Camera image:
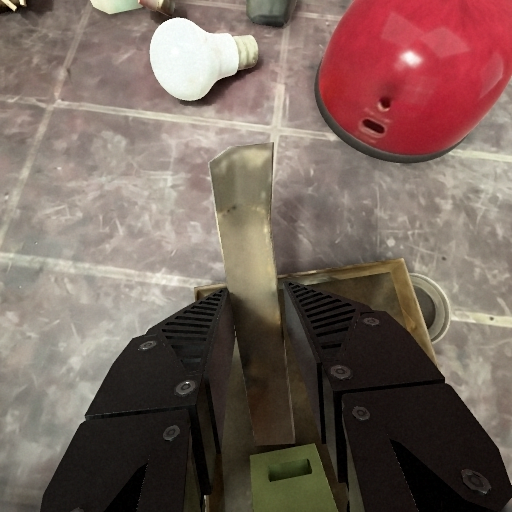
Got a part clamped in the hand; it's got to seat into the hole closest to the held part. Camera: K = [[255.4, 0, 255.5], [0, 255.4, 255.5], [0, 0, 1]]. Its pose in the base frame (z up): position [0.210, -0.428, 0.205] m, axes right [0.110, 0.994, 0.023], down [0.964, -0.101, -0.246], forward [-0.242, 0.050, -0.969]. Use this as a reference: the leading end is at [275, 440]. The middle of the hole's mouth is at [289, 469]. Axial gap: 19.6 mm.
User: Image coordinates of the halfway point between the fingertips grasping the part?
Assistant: [258, 310]

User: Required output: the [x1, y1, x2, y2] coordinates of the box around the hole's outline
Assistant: [266, 458, 313, 482]

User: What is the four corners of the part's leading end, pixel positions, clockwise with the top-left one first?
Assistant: [256, 435], [295, 434], [295, 446], [255, 446]

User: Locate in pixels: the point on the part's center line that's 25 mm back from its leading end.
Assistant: [269, 401]

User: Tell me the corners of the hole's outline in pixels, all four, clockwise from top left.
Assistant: [266, 466], [308, 458], [313, 473], [268, 482]

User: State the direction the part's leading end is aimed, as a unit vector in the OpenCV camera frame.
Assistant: [0.13, 0.98, 0.18]

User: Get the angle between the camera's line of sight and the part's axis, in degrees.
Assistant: 44

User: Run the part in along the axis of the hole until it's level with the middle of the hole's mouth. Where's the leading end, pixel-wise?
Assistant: [279, 470]

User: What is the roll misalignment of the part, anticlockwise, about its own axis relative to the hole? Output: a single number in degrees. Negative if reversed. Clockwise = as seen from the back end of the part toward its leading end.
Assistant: -11

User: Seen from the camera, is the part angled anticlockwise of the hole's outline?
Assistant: No

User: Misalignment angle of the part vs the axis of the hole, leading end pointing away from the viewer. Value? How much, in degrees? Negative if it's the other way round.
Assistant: 0

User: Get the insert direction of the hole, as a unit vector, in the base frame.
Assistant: [0.91, 0.04, -0.41]

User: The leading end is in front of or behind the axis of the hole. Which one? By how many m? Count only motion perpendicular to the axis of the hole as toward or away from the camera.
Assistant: 0.0005 m behind

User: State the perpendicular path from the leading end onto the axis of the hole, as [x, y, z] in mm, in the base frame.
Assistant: [0.1, 5.5, 0.7]

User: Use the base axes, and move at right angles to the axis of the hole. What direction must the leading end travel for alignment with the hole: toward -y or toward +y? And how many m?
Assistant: 0.0055 m +y

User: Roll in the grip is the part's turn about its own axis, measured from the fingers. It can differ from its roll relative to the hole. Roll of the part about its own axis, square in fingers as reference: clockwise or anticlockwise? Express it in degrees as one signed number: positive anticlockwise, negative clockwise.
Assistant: -7
